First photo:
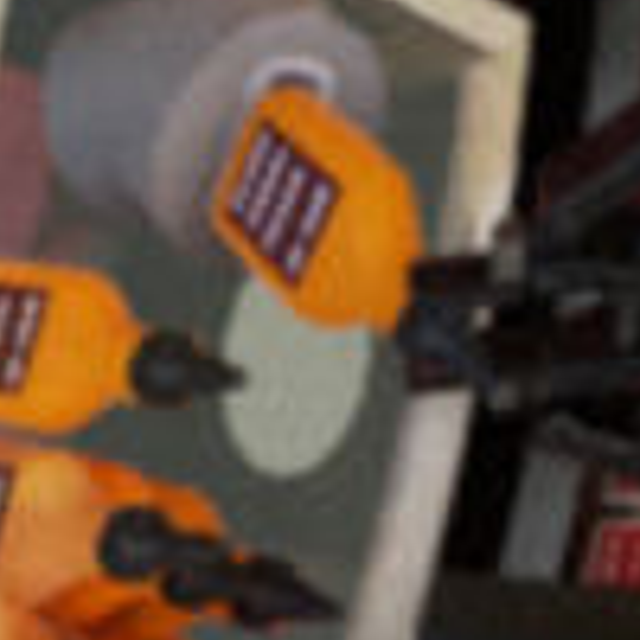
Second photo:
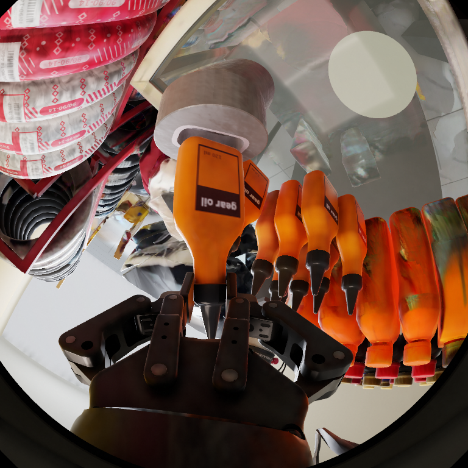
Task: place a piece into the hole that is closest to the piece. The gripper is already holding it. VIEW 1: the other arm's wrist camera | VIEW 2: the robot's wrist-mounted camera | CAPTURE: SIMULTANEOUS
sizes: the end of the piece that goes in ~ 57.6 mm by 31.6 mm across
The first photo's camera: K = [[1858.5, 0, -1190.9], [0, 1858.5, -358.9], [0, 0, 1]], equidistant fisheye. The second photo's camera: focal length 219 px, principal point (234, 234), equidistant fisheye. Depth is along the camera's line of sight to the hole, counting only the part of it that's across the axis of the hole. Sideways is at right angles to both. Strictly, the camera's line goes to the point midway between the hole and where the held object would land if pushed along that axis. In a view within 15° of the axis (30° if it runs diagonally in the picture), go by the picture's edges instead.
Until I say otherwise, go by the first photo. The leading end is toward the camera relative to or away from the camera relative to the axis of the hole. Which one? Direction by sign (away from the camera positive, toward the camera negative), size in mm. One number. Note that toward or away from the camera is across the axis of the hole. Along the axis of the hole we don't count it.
-3.4

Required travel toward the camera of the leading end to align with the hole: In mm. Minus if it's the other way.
-3.4

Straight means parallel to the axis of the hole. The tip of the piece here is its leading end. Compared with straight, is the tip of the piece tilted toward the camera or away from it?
The tip is tilted 3.3° toward the camera.

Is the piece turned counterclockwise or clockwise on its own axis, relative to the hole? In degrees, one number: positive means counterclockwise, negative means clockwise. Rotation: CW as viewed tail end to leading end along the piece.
-7.5
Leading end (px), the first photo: (262, 158)
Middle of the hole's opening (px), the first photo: (272, 147)
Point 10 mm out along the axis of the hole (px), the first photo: (283, 159)
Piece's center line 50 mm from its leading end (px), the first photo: (328, 222)
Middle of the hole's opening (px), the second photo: (210, 142)
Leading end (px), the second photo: (210, 149)
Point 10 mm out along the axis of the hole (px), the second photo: (210, 151)
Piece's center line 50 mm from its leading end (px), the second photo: (209, 200)
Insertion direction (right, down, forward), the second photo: [0.00, -0.99, 0.15]
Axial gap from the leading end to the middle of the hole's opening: 4.2 mm
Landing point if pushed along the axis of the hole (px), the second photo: (211, 145)
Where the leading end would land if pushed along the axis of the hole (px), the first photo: (257, 153)

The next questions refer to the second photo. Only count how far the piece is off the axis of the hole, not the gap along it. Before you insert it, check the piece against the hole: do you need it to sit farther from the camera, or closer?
Closer
